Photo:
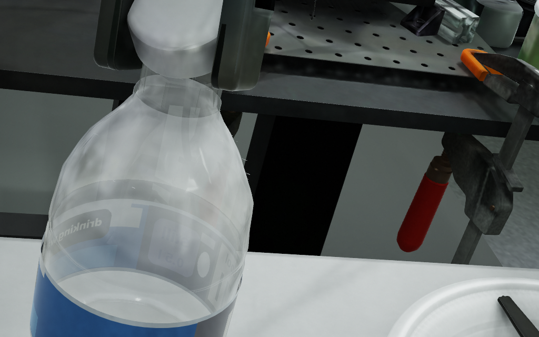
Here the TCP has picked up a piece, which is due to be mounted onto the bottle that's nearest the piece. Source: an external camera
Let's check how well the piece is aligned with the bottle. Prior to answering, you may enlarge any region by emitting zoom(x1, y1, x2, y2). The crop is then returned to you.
zoom(120, 0, 280, 160)
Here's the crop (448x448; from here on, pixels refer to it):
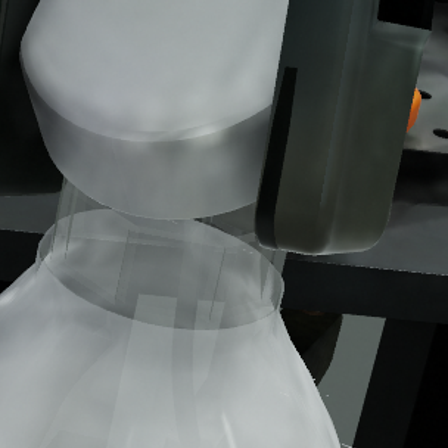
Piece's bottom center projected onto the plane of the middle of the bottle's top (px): (175, 188)
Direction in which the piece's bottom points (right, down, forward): [0.09, 0.55, 0.83]
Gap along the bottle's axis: 8.9 mm
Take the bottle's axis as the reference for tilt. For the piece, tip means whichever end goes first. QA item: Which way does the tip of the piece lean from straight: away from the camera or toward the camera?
The tip leans 27° away from the camera.
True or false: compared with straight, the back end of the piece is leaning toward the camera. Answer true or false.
true
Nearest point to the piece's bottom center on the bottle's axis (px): (196, 107)
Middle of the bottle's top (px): (179, 188)
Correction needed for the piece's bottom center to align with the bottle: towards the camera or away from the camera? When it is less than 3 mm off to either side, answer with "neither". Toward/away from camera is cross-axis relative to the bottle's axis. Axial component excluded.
neither
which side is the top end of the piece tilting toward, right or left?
left
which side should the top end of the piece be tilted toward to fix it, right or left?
right
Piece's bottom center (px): (192, 106)
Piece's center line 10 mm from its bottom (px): (175, 36)
